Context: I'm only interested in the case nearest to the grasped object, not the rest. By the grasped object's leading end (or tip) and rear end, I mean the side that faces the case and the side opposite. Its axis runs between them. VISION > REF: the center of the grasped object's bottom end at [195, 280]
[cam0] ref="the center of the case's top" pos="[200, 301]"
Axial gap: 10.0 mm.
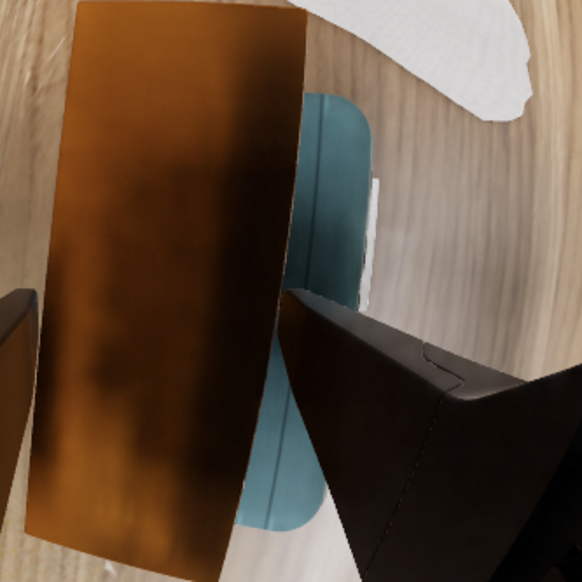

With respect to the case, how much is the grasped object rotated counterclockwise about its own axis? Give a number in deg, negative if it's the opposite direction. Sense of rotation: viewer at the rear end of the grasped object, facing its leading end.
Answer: -1

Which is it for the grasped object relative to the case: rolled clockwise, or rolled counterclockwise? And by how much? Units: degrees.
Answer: 1 degree clockwise

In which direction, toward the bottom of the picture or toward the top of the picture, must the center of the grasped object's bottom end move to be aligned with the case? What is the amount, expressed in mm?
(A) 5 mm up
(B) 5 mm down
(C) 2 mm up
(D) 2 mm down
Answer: B

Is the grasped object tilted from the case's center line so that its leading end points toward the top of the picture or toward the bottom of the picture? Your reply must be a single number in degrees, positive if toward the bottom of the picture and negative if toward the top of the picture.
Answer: -8

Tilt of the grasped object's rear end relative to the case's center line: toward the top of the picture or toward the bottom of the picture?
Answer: Down

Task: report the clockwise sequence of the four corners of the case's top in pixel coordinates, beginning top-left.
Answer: [99, 90], [358, 103], [299, 527], [48, 470]

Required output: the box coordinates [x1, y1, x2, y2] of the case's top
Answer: [48, 90, 358, 527]

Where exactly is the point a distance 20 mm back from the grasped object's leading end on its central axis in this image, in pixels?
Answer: [177, 292]

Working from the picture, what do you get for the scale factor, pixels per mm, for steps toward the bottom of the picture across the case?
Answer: 4.0

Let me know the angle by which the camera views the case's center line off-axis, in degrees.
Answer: 11

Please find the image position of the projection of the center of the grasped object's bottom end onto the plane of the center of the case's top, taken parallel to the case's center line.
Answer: [203, 281]

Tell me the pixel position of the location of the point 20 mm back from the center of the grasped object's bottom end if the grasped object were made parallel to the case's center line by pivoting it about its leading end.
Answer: [175, 278]
